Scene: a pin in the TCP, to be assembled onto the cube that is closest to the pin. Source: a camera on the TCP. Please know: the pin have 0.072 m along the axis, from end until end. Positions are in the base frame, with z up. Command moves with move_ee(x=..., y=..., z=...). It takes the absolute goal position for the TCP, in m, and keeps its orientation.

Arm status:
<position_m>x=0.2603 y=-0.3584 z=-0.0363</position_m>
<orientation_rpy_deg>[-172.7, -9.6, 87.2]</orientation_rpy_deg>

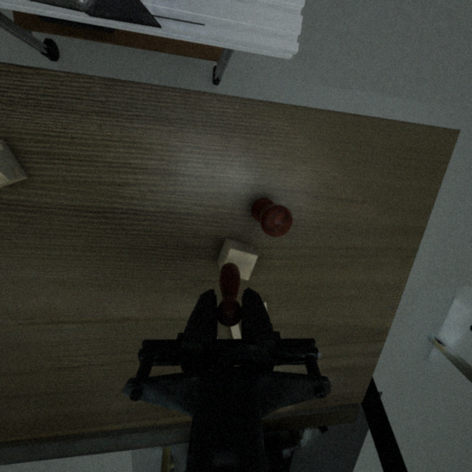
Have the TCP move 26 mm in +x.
move_ee(x=0.2863, y=-0.3584, z=-0.0363)
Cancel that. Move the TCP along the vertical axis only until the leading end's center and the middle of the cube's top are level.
move_ee(x=0.2603, y=-0.3584, z=-0.0457)
